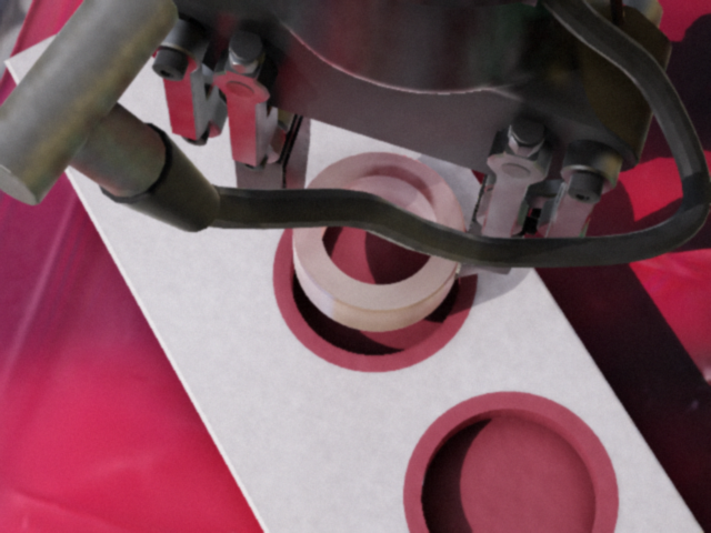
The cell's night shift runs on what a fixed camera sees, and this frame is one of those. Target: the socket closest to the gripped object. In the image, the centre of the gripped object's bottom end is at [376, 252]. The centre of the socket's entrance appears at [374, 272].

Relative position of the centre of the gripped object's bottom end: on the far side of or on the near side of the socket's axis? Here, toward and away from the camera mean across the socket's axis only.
Far side
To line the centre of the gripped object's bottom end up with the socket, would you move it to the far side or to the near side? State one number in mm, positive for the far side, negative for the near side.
-3
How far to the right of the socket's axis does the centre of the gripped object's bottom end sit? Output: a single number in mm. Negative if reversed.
1
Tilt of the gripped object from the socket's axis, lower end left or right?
Left
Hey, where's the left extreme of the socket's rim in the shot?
[290, 279]
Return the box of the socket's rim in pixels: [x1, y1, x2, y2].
[289, 193, 459, 355]
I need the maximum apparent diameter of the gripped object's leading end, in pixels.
166
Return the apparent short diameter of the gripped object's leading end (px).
155
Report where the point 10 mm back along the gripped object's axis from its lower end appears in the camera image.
[378, 239]
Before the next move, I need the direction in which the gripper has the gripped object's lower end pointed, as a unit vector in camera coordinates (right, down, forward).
[-0.04, 0.33, 0.94]
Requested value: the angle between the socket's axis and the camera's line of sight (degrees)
17
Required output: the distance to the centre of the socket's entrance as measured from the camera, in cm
39.8 cm
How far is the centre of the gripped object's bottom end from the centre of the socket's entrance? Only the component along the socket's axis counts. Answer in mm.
6 mm
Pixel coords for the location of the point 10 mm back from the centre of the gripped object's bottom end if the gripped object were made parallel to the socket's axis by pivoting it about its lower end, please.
[375, 240]
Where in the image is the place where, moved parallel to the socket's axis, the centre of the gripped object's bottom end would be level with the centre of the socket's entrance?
[376, 259]
